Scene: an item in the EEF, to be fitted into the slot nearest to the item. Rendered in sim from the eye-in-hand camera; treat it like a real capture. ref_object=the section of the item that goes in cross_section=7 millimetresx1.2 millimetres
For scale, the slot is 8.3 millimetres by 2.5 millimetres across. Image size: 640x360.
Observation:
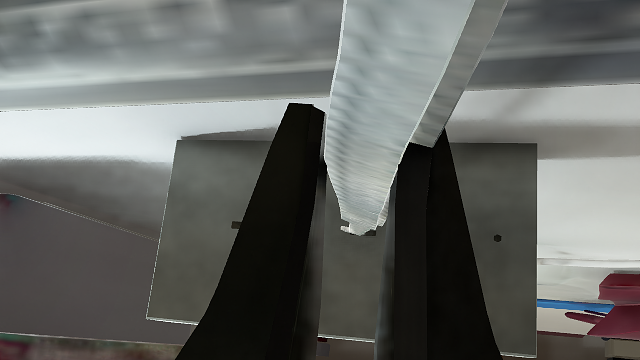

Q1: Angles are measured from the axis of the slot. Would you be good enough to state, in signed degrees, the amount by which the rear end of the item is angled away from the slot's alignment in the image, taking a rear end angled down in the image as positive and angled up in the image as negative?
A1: +7°
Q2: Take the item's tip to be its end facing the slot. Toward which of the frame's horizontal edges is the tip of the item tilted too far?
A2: Toward the top edge
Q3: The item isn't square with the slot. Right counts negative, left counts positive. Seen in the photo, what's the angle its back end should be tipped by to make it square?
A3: 12°
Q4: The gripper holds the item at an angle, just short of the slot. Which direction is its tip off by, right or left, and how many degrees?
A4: Left, 12 degrees
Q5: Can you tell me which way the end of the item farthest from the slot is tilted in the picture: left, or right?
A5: Right
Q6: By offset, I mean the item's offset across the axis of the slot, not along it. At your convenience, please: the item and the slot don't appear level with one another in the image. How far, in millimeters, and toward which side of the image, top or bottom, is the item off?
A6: Toward the bottom, 1 mm
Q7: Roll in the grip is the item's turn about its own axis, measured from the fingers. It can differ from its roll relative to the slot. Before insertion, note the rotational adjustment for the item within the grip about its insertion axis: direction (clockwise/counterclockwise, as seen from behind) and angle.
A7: Counterclockwise, 12°
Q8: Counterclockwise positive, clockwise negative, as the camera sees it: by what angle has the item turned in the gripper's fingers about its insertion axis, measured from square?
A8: -12°
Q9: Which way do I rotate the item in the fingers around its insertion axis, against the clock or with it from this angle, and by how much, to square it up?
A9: Against the clock, 12°
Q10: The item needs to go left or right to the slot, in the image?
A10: Right
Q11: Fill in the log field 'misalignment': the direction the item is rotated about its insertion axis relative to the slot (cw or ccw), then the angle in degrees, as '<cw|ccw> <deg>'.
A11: cw 12
